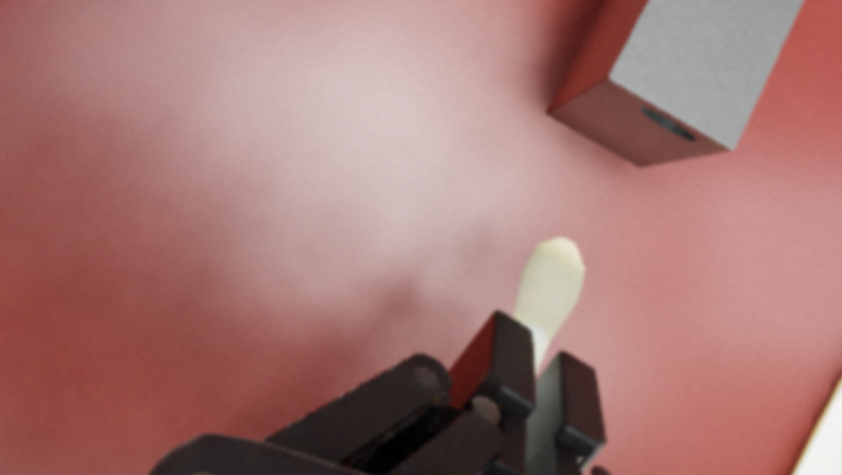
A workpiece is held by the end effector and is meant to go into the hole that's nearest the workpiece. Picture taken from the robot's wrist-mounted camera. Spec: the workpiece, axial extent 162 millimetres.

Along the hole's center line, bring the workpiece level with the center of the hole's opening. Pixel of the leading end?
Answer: (633, 113)

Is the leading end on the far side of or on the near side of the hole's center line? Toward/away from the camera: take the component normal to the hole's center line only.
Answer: far side

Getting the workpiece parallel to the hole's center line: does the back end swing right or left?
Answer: left

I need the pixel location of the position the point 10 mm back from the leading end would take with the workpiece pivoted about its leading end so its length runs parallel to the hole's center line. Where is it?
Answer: (541, 294)

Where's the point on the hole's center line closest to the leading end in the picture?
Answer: (602, 259)

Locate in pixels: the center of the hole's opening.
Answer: (668, 124)

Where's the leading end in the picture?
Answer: (567, 243)

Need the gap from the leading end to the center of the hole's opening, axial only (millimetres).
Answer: 27 mm

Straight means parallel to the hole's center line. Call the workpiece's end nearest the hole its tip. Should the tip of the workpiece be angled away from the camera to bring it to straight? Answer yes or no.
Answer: no

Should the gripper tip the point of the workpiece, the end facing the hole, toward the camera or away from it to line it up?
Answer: Toward the camera
